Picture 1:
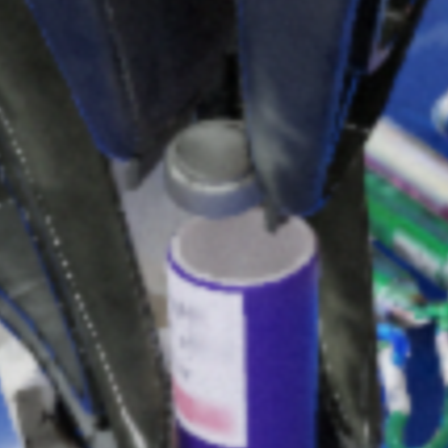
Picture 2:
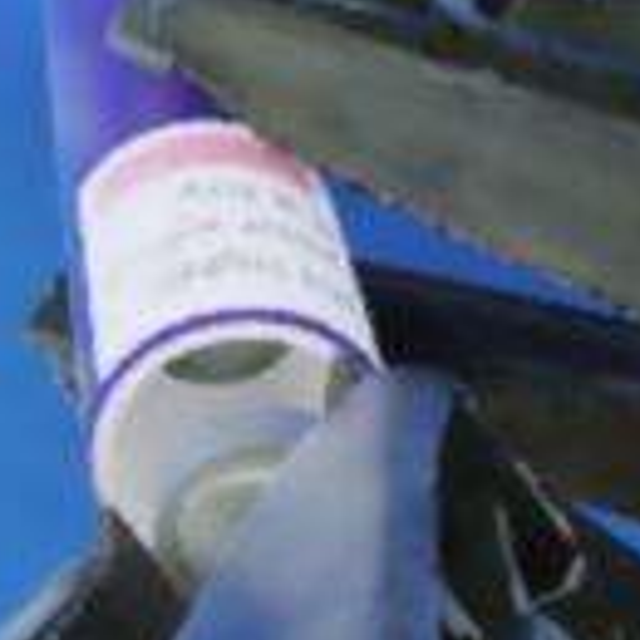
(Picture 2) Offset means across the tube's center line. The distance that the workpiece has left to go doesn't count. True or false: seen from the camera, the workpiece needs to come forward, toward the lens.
False
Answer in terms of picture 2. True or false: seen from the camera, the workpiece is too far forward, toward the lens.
True
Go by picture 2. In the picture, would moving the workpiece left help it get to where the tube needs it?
Yes
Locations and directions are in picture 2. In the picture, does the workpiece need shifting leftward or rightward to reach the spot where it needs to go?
It needs shifting leftward.
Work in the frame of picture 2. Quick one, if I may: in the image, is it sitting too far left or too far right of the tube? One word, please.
right
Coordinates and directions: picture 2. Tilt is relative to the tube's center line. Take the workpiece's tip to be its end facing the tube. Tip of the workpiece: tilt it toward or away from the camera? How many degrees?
Toward, 8°
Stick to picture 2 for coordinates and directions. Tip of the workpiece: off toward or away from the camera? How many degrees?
Away, 8°
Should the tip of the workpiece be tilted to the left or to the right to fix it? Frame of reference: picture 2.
The tip should be tilted to the left.
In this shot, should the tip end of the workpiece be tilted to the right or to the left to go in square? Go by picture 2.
It should be tilted to the left.
